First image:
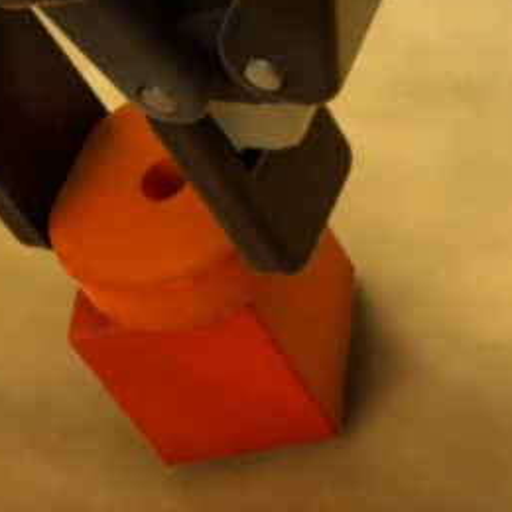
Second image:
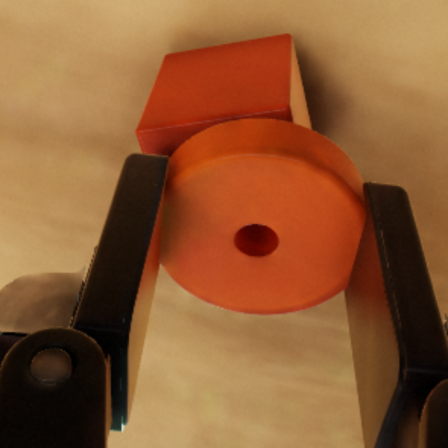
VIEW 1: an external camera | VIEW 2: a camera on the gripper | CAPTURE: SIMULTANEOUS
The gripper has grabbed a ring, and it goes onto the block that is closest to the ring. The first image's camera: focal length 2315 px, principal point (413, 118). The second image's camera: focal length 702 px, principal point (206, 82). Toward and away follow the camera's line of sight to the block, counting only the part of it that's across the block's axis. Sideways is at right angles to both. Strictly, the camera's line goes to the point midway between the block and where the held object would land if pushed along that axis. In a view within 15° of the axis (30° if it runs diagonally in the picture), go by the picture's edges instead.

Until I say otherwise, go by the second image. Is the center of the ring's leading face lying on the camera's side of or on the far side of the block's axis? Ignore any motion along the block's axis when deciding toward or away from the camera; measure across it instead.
camera's side
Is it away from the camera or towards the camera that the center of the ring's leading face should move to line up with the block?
away
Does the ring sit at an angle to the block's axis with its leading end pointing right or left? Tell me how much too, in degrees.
1° left
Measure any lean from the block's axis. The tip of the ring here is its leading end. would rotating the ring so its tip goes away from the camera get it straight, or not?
yes
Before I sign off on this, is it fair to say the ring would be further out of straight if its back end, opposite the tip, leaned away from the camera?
Yes
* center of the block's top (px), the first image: (170, 231)
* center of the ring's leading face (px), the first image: (198, 220)
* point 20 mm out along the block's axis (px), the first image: (108, 138)
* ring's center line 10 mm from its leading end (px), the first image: (167, 179)
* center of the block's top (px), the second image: (230, 195)
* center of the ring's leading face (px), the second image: (260, 201)
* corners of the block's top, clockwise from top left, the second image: (131, 131), (290, 104), (324, 256), (180, 273)
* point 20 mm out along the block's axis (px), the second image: (221, 272)
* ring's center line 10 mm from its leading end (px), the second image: (259, 241)
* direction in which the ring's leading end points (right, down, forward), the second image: [0.09, -0.52, 0.85]
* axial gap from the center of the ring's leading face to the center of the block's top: 1.8 mm
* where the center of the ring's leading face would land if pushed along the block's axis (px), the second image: (260, 195)
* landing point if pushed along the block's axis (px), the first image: (204, 228)
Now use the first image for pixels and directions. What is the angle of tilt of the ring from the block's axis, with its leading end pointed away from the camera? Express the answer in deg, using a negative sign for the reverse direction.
4
